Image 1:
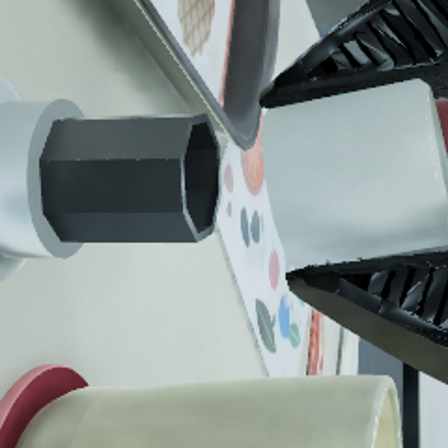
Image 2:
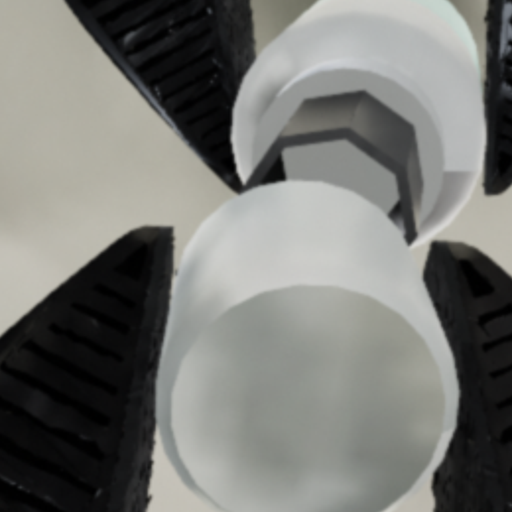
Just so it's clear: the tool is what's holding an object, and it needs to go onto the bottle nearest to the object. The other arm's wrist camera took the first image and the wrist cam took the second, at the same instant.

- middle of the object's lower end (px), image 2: [297, 298]
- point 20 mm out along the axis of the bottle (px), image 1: [322, 175]

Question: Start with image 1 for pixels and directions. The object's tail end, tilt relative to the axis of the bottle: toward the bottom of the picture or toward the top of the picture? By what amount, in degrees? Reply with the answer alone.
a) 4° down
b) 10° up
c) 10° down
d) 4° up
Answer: b

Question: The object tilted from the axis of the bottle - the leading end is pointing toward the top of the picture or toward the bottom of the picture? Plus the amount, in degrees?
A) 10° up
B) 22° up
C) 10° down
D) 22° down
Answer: C
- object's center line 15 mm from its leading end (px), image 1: [374, 172]
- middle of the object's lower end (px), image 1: [285, 189]

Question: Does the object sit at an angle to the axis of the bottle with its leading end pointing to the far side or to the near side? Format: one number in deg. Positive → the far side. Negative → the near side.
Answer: -2

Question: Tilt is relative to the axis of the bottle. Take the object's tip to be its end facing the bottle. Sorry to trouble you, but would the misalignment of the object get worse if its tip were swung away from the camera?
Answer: No
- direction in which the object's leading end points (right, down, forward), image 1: [-0.96, 0.19, 0.21]
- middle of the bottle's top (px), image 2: [327, 213]
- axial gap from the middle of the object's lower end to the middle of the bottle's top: 12 mm
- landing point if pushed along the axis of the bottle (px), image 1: [213, 189]
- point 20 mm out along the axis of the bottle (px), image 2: [305, 269]
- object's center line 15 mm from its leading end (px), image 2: [303, 356]
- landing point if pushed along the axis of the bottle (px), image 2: [311, 261]

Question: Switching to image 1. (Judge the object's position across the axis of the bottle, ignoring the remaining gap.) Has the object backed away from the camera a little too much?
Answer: Yes
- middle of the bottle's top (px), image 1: [202, 177]
